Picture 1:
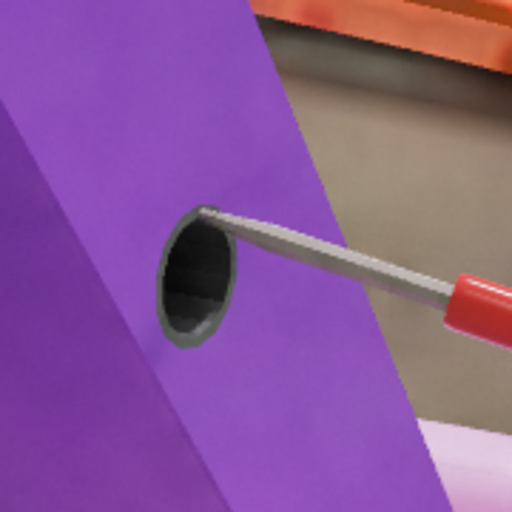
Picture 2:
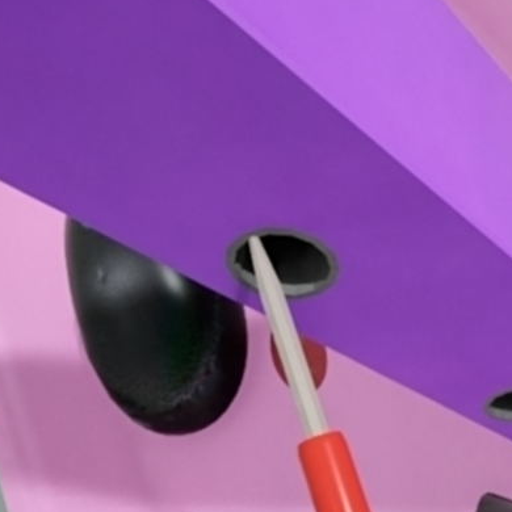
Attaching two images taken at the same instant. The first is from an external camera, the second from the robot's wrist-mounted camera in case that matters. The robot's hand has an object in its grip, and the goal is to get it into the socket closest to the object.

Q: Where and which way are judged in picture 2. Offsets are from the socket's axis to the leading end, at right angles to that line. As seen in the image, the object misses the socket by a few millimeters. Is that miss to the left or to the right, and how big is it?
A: To the left, 3 mm
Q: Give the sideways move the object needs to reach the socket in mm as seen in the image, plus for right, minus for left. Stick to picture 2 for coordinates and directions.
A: +3 mm
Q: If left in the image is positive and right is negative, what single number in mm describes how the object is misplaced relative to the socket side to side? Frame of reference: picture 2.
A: +3 mm
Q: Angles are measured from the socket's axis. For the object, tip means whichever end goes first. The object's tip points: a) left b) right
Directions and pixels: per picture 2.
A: a
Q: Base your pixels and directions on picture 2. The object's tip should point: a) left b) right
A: b
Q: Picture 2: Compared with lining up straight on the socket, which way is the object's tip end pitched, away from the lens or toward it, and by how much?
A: Toward the lens, 9°
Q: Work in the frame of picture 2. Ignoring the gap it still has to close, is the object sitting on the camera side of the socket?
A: Yes
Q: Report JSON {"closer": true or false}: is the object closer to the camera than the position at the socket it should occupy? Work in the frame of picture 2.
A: {"closer": true}
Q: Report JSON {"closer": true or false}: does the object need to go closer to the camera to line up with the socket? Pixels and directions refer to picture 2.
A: {"closer": false}
